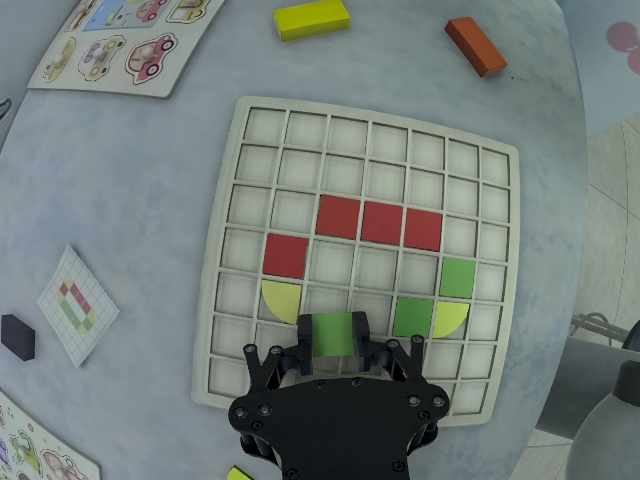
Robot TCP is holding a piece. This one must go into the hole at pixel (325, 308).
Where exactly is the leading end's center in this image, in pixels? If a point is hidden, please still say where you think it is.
(332, 334)
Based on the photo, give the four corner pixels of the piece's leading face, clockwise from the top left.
(309, 314), (352, 311), (354, 353), (311, 356)
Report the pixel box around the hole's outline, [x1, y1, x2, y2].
[301, 285, 349, 331]
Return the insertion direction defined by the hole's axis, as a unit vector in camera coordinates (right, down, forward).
[-0.03, 0.09, 1.00]
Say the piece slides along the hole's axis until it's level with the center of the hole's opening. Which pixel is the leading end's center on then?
(331, 330)
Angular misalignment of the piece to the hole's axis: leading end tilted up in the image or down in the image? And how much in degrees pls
Hard to tell from this view: probably between 29° up and 12° down. A closer look or another angle would help.
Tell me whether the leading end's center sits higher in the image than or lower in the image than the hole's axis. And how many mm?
lower, 14 mm
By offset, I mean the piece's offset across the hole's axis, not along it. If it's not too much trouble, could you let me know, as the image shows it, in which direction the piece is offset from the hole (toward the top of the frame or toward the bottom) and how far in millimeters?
Toward the bottom of the frame, 14 mm
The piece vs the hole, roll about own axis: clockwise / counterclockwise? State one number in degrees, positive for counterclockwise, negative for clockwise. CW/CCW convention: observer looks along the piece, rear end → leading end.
11
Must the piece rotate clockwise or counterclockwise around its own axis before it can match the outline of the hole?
clockwise
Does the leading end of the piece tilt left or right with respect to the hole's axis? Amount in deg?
Hard to tell from this view: probably between 3° left and 38° right. I'd look again from closer, or from another side.
